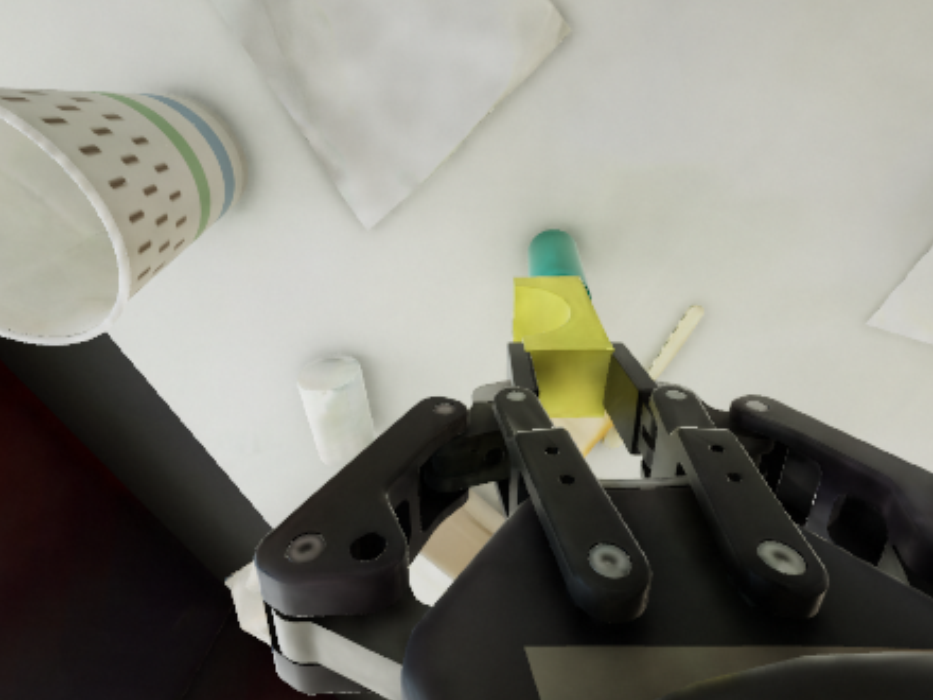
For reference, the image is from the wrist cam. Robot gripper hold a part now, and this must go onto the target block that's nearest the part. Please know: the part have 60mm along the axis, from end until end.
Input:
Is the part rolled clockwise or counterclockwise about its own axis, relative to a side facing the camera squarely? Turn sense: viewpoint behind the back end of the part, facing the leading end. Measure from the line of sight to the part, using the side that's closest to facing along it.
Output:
clockwise
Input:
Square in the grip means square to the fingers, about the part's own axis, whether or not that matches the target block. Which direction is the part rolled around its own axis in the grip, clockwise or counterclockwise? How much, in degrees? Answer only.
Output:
counterclockwise, 1°
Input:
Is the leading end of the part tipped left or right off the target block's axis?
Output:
left
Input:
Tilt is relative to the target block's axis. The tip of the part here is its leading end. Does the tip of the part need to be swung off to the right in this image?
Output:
Yes.
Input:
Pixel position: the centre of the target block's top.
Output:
(560, 303)
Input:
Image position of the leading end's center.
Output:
(544, 306)
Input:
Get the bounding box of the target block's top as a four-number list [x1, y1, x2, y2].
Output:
[529, 274, 591, 329]
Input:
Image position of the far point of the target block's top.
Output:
(563, 329)
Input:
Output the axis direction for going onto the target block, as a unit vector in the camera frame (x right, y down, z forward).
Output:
[0.05, -0.53, 0.85]
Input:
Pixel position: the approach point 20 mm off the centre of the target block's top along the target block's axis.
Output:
(564, 325)
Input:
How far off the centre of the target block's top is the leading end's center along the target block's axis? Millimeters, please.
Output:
2.3 mm
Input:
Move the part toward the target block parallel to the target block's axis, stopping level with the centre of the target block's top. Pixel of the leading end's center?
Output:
(544, 303)
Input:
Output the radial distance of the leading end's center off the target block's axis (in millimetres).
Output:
7.3 mm
